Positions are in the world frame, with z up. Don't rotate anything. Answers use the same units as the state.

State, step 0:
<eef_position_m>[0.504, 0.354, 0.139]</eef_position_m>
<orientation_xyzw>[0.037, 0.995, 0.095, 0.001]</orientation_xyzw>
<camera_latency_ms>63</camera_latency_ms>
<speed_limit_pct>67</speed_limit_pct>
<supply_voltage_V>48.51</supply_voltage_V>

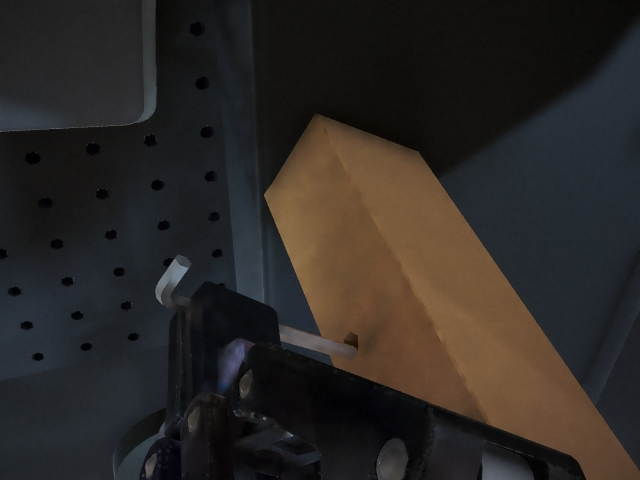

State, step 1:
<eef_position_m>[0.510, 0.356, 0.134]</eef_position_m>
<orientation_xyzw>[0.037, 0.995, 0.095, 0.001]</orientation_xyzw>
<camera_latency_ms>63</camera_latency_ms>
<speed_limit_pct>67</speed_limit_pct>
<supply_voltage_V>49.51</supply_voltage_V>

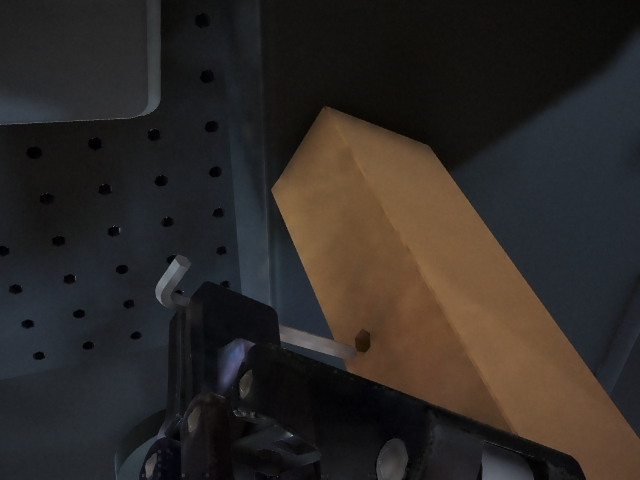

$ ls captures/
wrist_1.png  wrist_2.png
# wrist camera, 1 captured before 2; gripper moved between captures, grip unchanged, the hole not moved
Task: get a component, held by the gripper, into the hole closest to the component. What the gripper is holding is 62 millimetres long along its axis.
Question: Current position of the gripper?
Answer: [0.510, 0.356, 0.134]
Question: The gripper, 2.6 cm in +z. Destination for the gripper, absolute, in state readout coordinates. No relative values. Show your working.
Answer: Now at [0.510, 0.356, 0.134]
Move by [0.000, 0.000, 0.026]
x: 0.510 + 0.000 = 0.510
y: 0.356 + 0.000 = 0.356
z: 0.134 + 0.026 = 0.160
Final answer: [0.510, 0.356, 0.160]
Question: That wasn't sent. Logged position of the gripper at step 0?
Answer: [0.504, 0.354, 0.139]
